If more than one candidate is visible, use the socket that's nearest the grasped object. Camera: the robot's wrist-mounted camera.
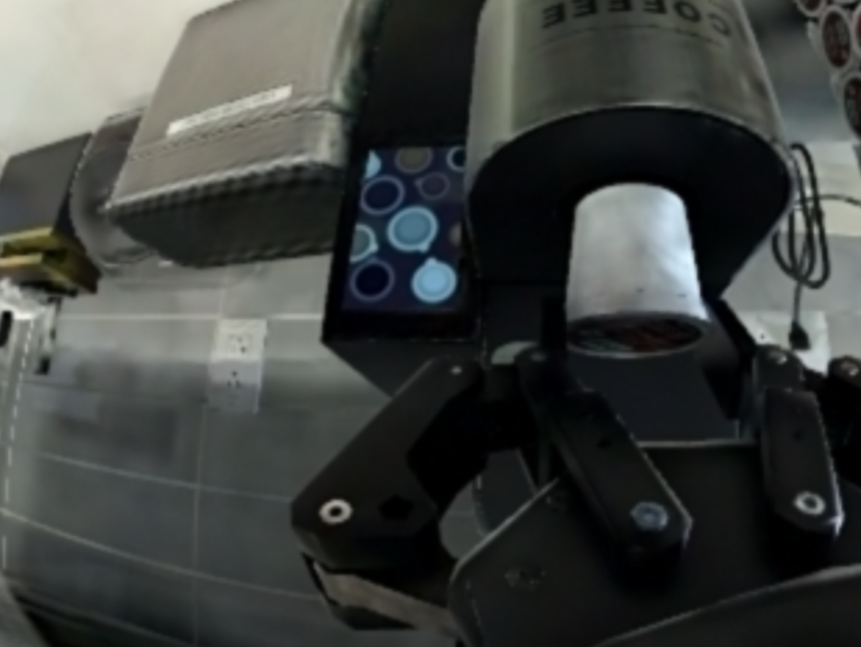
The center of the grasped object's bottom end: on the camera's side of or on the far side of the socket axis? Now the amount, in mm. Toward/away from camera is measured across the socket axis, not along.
Camera's side, 18.4 mm

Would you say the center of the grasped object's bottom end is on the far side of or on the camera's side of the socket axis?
Camera's side

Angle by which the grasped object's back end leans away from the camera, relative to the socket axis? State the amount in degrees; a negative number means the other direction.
+1

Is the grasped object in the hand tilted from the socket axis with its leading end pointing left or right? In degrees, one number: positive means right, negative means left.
+2
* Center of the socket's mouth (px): (628, 214)
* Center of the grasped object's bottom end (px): (629, 207)
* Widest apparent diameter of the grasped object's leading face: 105 px
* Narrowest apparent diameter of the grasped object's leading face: 51 px
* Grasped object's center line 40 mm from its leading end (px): (633, 321)
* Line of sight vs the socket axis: 61°
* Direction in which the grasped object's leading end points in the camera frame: [0.03, -0.95, 0.31]
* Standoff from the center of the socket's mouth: 7.8 mm
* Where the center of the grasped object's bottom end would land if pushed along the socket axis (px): (627, 188)
